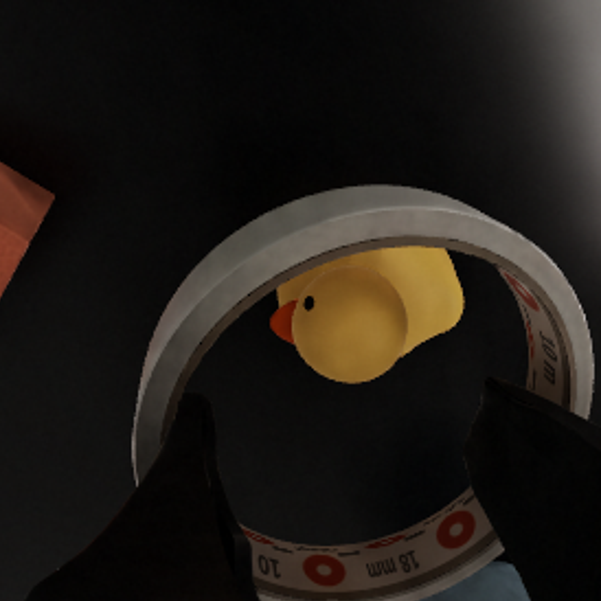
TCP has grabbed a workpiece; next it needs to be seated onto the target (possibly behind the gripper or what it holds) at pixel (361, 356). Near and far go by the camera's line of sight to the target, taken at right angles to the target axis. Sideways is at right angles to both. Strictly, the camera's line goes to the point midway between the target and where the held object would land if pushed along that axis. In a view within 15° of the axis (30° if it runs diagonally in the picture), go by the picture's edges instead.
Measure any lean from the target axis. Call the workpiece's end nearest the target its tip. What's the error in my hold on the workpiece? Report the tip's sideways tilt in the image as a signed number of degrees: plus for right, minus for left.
-4.8°
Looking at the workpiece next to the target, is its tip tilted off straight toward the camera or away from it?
Its tip is tilted off away from the camera.
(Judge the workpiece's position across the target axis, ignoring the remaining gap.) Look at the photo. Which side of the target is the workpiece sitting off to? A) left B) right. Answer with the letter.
A
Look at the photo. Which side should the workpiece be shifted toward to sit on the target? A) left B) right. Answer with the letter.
B
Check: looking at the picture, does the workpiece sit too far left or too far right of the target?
Too far left
